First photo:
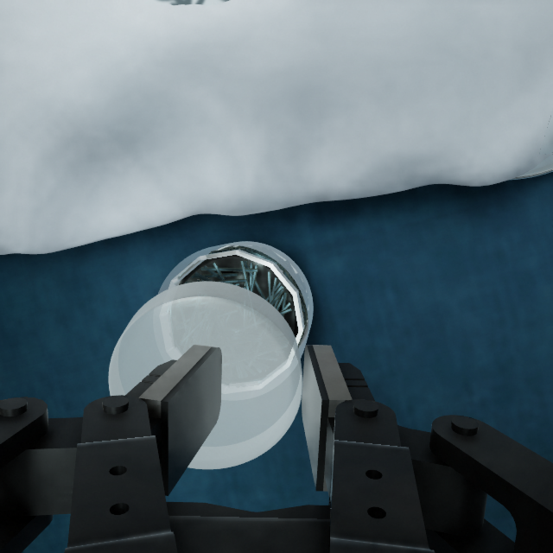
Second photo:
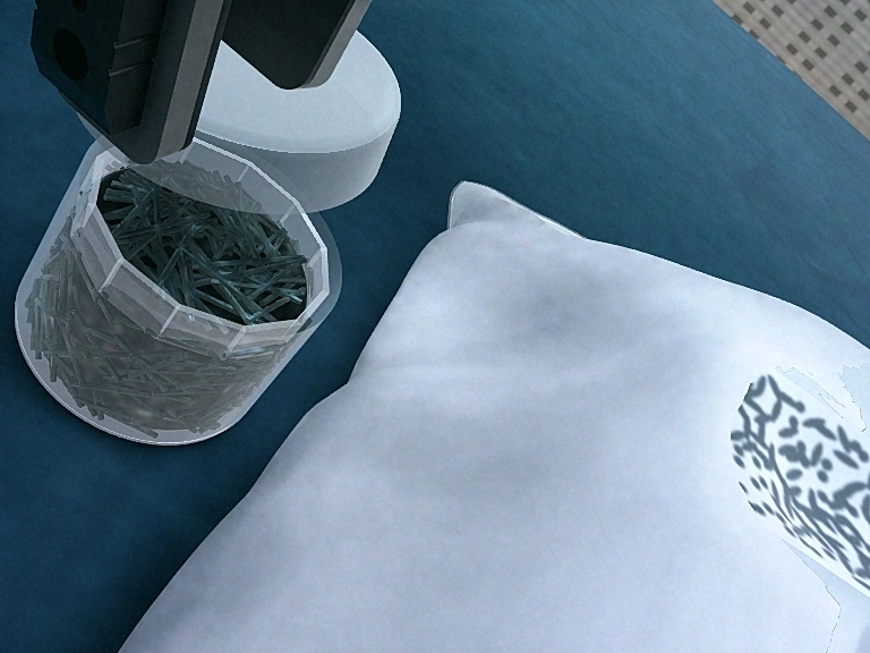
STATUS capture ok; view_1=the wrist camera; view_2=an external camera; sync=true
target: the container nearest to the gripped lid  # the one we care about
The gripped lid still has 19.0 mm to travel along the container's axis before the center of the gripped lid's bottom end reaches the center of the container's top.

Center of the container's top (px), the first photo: (230, 323)
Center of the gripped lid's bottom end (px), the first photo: (209, 367)
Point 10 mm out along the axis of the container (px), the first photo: (224, 328)
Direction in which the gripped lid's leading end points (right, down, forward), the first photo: [-0.02, -0.30, 0.96]
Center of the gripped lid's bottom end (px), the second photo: (234, 111)
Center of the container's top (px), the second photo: (217, 227)
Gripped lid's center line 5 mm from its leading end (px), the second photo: (240, 87)
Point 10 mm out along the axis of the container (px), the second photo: (242, 190)
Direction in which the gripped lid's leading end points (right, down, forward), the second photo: [-0.35, 0.68, 0.65]
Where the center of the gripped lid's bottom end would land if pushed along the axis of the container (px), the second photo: (189, 185)
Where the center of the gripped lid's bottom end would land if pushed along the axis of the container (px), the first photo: (222, 353)
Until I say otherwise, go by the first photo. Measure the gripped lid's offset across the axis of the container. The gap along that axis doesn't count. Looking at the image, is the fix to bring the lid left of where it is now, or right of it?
The fix is to bring it right.
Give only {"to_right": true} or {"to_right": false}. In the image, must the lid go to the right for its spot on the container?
{"to_right": true}
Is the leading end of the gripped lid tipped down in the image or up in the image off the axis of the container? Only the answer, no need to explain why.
Up
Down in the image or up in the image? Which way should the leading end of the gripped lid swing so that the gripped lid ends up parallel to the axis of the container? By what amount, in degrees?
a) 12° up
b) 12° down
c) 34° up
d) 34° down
b
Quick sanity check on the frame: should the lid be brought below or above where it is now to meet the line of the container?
Above
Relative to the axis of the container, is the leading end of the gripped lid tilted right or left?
Left
